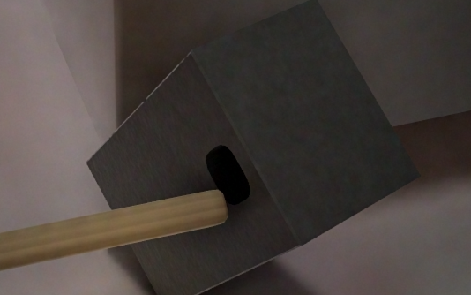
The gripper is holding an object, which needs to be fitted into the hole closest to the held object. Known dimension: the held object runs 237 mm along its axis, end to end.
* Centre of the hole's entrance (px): (227, 175)
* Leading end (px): (224, 205)
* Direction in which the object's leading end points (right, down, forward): [0.96, -0.18, 0.20]
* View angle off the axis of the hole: 60°
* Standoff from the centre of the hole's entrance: 2.2 mm
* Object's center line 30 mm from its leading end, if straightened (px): (99, 272)
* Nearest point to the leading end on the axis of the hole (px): (218, 179)

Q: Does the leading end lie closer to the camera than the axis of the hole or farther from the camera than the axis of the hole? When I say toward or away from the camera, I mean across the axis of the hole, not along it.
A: Farther

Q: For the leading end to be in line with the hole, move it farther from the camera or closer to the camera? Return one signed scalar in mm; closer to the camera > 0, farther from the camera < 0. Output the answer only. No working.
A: +2.6

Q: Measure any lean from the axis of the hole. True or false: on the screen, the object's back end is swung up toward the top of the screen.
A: True

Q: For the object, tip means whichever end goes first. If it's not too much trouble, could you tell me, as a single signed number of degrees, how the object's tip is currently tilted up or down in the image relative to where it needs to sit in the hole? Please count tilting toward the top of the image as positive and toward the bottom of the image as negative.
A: -15°

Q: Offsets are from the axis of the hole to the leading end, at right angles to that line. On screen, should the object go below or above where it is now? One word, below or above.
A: above

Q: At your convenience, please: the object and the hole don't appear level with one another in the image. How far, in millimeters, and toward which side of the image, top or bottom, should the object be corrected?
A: Toward the top, 5.1 mm

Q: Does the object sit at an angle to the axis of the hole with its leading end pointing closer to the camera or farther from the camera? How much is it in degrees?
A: Closer, 15°

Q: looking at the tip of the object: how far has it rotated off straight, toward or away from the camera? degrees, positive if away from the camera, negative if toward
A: -15°
